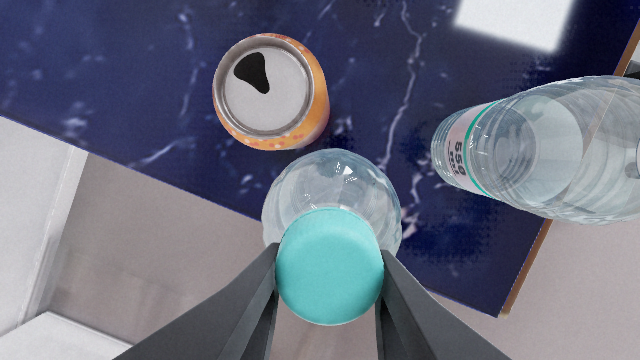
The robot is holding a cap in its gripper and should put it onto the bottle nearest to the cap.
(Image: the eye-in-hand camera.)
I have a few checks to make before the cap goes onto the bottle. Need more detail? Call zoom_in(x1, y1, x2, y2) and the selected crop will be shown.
zoom_in(250, 160, 430, 340)
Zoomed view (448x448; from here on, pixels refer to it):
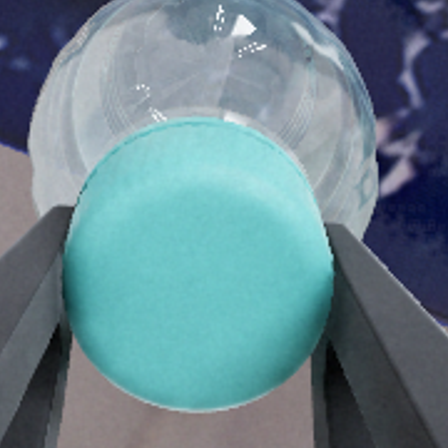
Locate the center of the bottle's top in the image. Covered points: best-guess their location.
[196, 229]
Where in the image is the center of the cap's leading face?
[196, 234]
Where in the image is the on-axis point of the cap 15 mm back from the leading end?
[197, 289]
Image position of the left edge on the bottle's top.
[72, 218]
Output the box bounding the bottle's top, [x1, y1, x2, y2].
[73, 106, 321, 349]
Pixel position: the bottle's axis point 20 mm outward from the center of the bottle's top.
[192, 284]
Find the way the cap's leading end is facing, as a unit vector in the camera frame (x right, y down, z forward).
[0.02, -0.20, 0.98]
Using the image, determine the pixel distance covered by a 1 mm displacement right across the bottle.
7.7
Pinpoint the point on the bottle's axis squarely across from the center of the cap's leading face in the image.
[196, 234]
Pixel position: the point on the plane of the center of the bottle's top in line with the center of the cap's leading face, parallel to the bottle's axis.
[196, 230]
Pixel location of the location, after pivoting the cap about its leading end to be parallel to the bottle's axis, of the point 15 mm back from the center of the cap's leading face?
[192, 274]
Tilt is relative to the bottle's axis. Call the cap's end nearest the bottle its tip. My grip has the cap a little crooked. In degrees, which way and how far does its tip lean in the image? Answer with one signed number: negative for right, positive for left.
2.3°
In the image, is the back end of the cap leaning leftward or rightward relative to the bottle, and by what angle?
Rightward, 2.3°
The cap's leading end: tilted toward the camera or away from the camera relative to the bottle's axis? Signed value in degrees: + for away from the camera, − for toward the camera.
-6.4
